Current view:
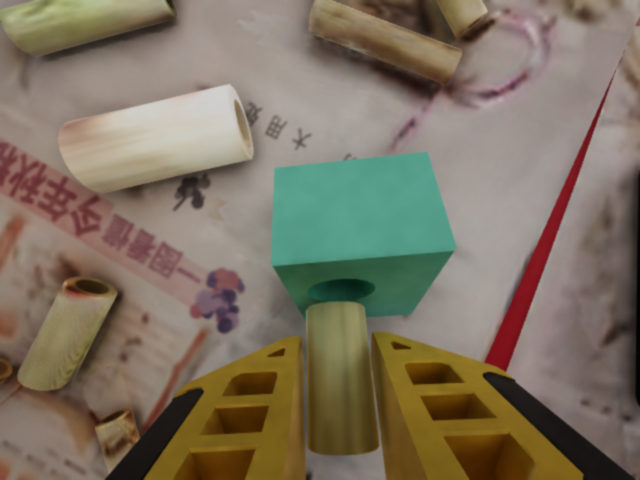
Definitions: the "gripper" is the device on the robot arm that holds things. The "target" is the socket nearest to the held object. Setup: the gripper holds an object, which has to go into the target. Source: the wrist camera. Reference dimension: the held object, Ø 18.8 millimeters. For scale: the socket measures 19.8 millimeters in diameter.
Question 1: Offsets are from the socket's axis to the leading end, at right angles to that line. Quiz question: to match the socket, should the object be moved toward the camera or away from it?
Toward it
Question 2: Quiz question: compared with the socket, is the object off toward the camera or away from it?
Away from it
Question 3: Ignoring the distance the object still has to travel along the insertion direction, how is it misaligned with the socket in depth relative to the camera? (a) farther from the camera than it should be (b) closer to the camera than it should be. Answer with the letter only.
a
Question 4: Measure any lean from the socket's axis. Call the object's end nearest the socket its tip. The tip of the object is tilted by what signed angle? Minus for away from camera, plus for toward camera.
+2°
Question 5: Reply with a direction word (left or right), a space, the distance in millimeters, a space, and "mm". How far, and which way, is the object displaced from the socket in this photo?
left 2.2 mm
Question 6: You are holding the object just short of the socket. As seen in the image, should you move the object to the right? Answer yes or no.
Yes
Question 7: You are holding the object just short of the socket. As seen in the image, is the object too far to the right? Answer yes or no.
No
